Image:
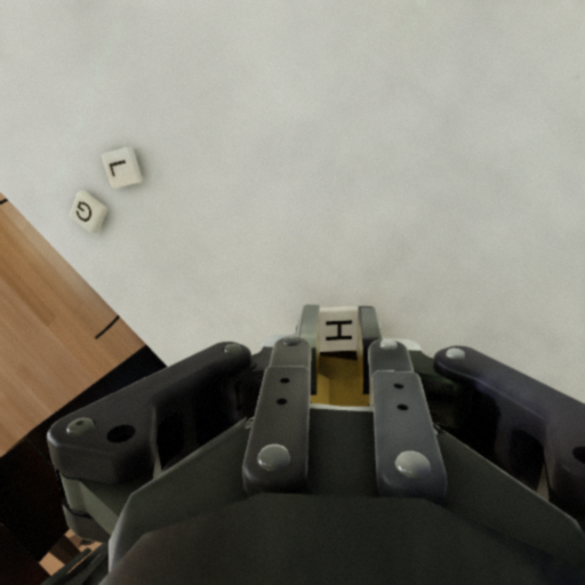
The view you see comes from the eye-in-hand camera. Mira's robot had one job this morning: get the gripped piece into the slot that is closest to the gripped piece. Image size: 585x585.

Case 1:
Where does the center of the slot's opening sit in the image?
(340, 353)

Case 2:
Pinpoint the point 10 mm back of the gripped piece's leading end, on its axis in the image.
(338, 327)

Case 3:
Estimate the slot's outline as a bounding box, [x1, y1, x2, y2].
[313, 346, 366, 361]

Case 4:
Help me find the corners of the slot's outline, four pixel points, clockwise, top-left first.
(317, 346), (366, 353), (363, 361), (313, 354)

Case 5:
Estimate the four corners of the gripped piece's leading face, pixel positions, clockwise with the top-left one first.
(316, 347), (359, 345), (361, 350), (317, 352)

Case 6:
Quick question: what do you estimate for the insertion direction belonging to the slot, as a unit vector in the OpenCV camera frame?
[0.01, 0.93, 0.36]

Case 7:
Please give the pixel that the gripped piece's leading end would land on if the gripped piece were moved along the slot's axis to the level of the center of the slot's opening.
(338, 350)

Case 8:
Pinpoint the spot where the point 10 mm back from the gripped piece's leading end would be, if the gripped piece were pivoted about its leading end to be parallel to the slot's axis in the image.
(339, 328)

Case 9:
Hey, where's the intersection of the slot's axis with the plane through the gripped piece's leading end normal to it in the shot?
(340, 352)

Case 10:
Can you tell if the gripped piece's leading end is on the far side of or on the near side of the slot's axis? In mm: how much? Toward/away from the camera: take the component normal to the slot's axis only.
3.0 mm to the far side

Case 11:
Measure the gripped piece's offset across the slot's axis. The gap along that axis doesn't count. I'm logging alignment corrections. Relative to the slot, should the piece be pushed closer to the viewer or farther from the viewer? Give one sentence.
It should be pushed closer to the viewer.

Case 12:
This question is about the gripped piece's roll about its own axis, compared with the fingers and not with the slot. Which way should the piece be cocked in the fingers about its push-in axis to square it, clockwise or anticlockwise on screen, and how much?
clockwise, 8°

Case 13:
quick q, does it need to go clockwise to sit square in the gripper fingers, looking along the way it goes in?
yes

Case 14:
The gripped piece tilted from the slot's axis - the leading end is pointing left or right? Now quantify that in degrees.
1° right

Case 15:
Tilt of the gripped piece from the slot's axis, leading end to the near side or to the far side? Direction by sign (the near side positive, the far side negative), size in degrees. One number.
1

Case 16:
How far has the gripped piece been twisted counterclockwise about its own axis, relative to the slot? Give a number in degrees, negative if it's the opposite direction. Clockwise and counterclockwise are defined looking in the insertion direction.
20

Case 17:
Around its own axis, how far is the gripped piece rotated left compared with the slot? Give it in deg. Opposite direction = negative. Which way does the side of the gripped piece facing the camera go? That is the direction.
-20

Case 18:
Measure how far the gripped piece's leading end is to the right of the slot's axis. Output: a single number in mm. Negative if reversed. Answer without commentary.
-0.7
